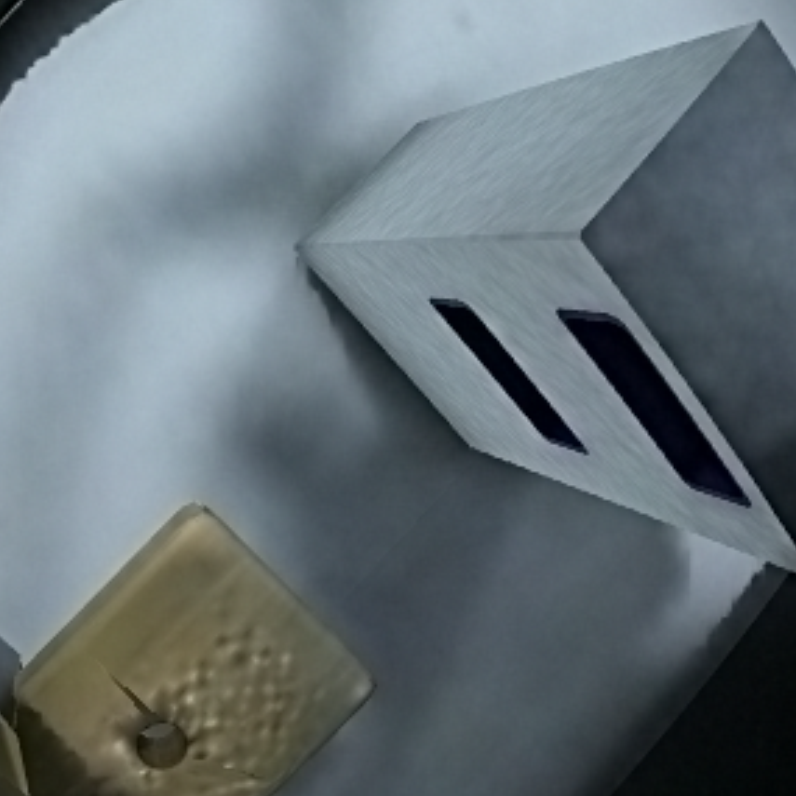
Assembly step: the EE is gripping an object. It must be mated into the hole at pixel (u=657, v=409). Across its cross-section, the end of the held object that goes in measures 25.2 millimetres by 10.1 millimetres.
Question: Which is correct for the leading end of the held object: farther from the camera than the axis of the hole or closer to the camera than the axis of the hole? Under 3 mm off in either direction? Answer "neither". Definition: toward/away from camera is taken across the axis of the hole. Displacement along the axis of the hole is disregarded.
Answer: Closer
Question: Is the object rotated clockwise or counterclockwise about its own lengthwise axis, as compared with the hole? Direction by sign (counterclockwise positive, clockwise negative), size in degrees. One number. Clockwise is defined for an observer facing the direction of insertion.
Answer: +9
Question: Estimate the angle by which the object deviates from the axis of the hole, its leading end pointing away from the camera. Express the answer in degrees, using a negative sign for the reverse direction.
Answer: +1
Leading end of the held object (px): (289, 586)
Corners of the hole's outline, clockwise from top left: (560, 317), (621, 323), (747, 501), (684, 481)
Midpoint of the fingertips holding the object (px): (37, 783)
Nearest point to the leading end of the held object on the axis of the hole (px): (399, 692)
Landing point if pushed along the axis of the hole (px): (565, 294)
